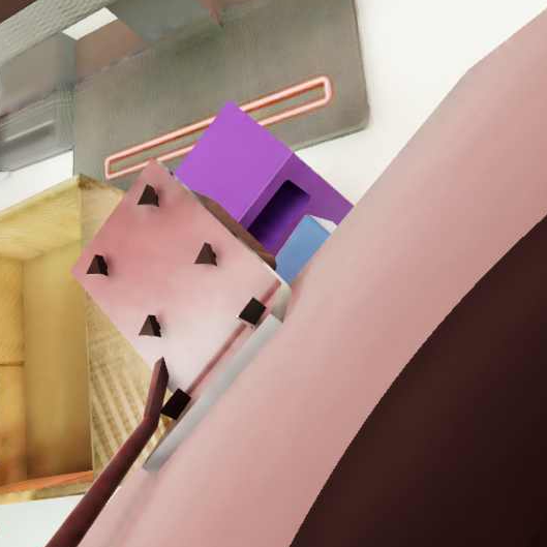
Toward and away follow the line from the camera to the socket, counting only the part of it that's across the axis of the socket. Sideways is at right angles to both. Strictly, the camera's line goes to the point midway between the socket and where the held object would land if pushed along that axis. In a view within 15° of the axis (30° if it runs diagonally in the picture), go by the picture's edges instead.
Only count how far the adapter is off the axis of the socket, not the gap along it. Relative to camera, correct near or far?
Far
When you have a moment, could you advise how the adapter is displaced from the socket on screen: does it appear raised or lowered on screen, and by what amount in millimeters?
Lowered, 2 mm
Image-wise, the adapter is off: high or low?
Low
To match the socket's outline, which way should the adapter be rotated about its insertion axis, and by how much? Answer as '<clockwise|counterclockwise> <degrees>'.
clockwise 8
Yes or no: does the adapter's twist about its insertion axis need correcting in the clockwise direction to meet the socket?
Yes
